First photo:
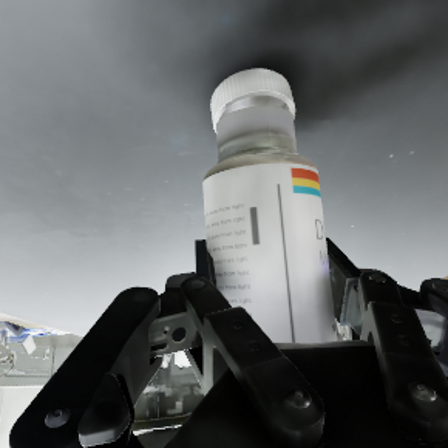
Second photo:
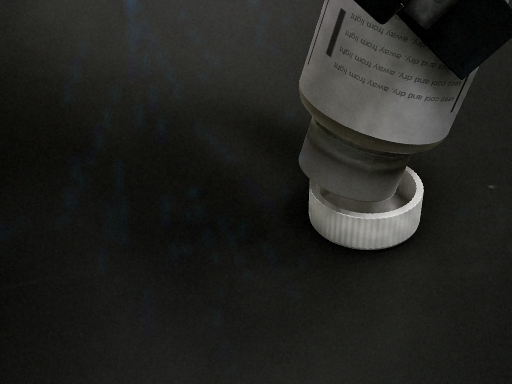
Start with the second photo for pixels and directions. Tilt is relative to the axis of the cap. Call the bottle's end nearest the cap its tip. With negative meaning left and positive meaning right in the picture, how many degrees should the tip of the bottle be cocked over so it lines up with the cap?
15.5°

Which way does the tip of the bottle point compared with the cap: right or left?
Left

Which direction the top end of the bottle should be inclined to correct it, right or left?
It should be inclined to the left.

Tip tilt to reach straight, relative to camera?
4.5° away from the camera.

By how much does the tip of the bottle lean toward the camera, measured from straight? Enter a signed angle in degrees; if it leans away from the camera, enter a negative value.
4.5°

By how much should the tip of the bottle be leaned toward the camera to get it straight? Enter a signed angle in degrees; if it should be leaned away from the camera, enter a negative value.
-4.5°

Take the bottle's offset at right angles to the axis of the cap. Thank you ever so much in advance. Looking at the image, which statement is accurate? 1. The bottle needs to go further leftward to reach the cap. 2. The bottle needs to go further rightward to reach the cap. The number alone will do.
2

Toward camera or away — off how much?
4.7 mm toward the camera.

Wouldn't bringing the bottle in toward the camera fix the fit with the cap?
No
